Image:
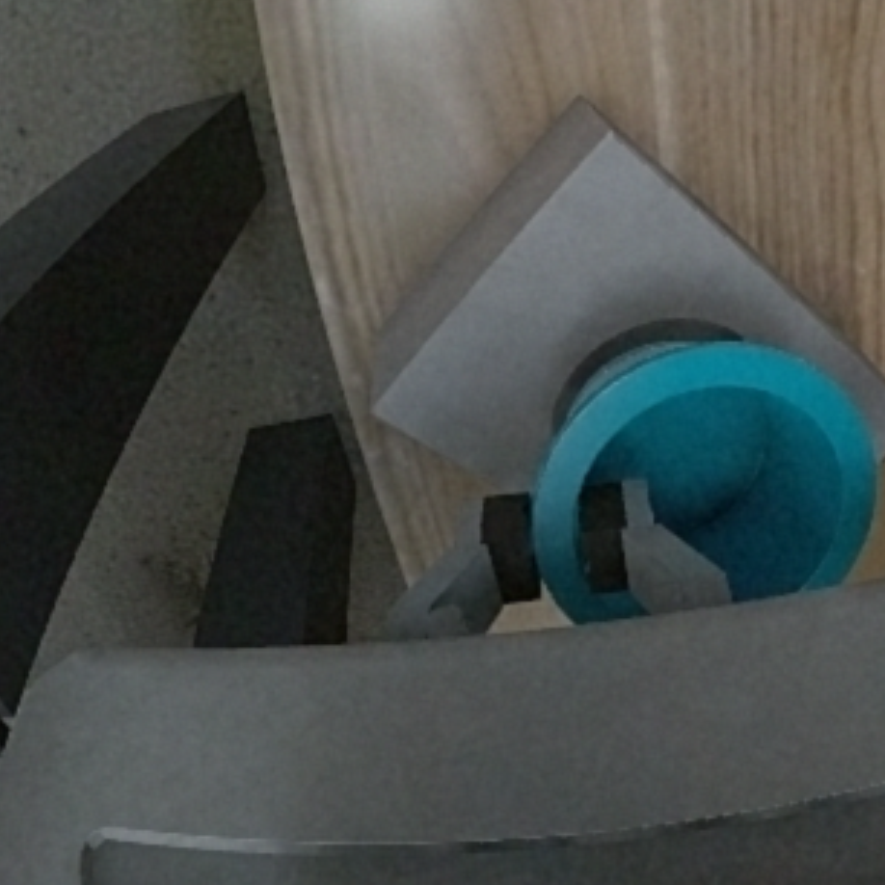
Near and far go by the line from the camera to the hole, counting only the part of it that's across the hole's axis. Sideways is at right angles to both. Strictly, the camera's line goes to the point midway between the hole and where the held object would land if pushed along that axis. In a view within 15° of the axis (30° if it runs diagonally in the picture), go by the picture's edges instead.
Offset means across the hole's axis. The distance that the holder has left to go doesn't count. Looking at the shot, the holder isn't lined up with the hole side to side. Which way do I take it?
Right
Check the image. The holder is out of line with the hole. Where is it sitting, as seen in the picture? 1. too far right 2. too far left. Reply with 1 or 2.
2
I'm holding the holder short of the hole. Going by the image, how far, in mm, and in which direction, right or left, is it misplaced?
2 mm, left
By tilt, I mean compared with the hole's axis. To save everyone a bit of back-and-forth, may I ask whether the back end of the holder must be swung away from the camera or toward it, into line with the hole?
Away
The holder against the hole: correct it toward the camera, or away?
away
